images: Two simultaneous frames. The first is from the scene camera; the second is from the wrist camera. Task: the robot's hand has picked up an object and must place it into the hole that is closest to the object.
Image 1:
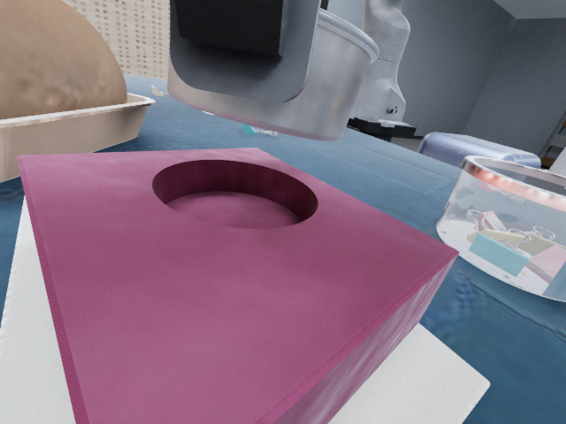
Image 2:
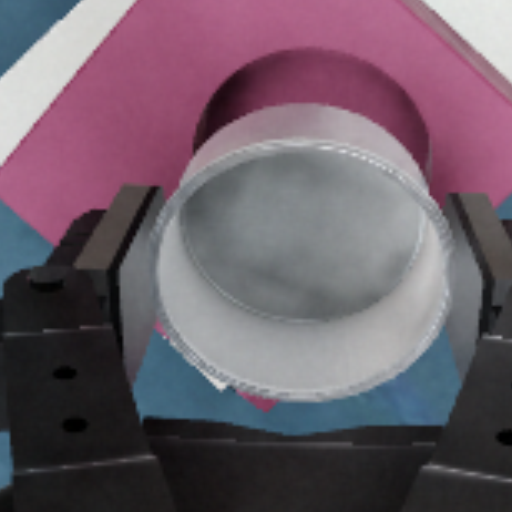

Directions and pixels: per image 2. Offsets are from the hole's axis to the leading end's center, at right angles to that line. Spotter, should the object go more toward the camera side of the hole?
Yes

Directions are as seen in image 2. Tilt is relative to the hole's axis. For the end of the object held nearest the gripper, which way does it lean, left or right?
right

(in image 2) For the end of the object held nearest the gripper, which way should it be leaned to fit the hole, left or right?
left

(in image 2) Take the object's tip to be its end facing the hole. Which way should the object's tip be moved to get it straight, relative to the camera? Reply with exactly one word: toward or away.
away

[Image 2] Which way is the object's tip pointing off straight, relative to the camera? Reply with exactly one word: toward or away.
toward
